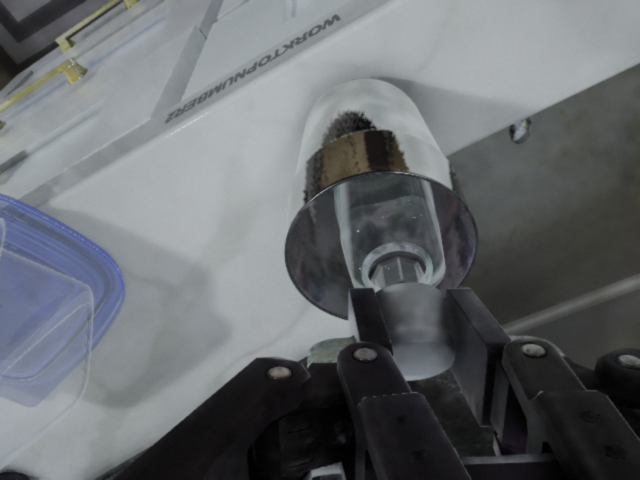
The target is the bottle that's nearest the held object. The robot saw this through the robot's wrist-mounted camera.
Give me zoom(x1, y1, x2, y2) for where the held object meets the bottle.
zoom(300, 180, 530, 410)
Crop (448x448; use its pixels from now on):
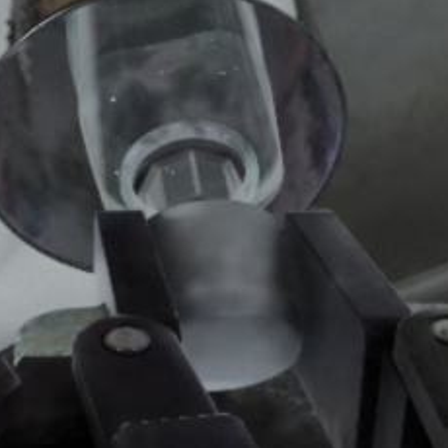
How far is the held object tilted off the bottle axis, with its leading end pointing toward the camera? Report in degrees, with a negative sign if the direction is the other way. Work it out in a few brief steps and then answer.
If it were straight, the held object would be seen about 44° from end-on
It's seen about 58° from end-on
Its tail end leans 58 - 44 = 14° away from the camera, so its leading end points toward the camera
Answer: +14
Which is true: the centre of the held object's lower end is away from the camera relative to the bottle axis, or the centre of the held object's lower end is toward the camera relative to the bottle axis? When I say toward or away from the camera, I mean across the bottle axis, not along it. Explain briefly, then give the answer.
Leading end at [203, 241], bottle at [198, 232]
Gap along the axis ≈ 14.8 mm
Pushed straight on, it lands at [191, 177]
Its miss has a component of 54.7 px toward the camera
Scale that way ≈ 4.53 px/mm
Offset = 54.7 / 4.53 = 12.1 mm
Answer: toward
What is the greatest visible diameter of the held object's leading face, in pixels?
155
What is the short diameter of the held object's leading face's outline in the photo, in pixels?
82
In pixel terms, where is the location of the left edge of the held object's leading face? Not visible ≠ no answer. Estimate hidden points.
[127, 253]
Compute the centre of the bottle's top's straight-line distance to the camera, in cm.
19.3 cm
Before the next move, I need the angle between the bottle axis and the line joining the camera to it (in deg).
44
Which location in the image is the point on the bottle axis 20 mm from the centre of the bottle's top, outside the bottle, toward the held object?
[214, 322]
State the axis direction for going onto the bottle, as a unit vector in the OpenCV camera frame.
[-0.01, -0.61, 0.79]
